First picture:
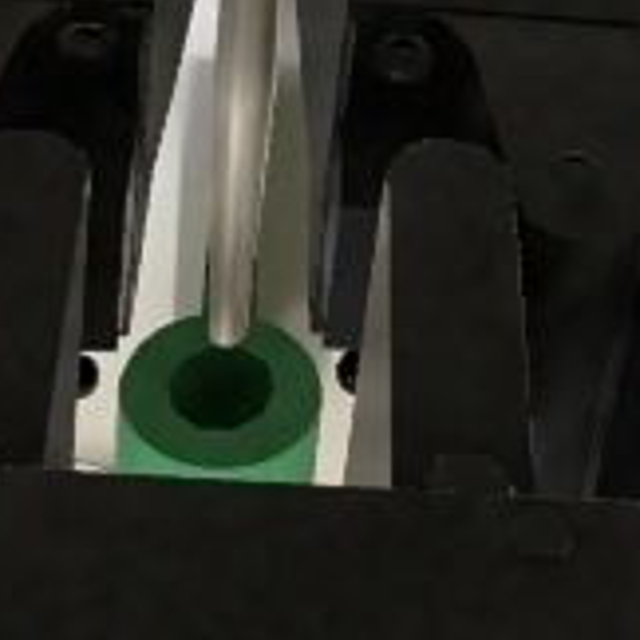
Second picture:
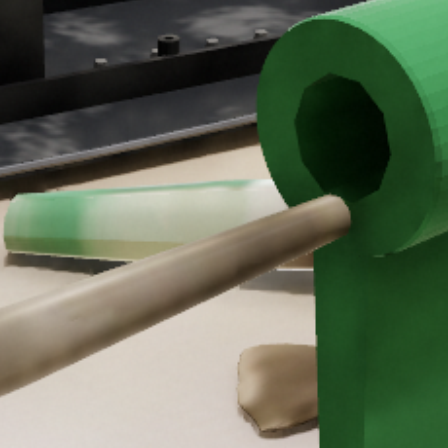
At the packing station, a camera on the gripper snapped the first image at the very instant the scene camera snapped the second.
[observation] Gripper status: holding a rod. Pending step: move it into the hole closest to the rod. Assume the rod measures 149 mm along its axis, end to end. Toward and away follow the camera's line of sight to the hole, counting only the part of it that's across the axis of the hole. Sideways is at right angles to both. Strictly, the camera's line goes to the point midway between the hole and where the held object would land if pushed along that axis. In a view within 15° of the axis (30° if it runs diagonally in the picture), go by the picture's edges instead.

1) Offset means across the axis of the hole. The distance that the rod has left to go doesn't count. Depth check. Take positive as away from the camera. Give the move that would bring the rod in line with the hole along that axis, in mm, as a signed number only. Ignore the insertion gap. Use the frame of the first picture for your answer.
-7
